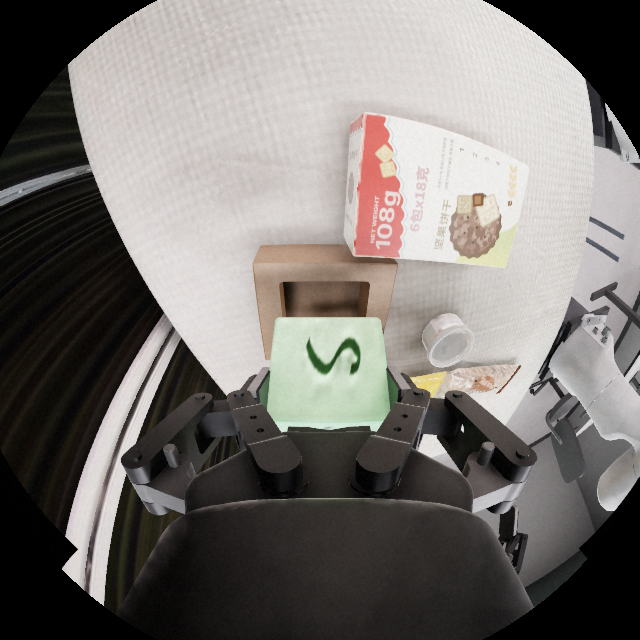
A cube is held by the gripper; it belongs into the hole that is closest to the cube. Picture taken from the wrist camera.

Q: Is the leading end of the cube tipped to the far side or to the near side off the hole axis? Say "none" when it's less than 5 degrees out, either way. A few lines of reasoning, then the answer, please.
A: If it were straight, the cube would be seen about 42° from end-on
It's seen about 61° from end-on
Its back end leans 61 - 42 = 19° to the far side, so its leading end points to the near side
Answer: near side

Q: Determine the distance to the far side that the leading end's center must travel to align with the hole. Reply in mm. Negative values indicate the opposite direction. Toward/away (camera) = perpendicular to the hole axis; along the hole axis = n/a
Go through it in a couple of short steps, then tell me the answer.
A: Leading end at (328, 341), hole at (324, 317)
Gap along the axis ≈ 26.7 mm
Pushed straight in, it lands at (325, 320)
Its miss has a component of 3.0 px to the far side
Scale that way ≈ 0.94 px/mm
Offset = 3.0 / 0.94 = 3.2 mm
Answer: -3.2

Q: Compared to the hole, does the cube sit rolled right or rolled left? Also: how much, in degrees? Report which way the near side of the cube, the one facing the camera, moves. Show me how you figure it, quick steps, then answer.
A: Across its leading end, its midline runs from (282, 341) to (374, 341)
Matched to the hole, that would run from (282, 339) to (373, 342)
So it's rolled about 3° left
Answer: 3 degrees left

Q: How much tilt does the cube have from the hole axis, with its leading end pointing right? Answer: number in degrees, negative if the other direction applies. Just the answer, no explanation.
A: 6

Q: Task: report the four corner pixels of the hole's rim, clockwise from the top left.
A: (279, 281), (372, 281), (361, 347), (284, 348)

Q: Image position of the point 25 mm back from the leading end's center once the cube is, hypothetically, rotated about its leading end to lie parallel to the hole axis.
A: (331, 364)
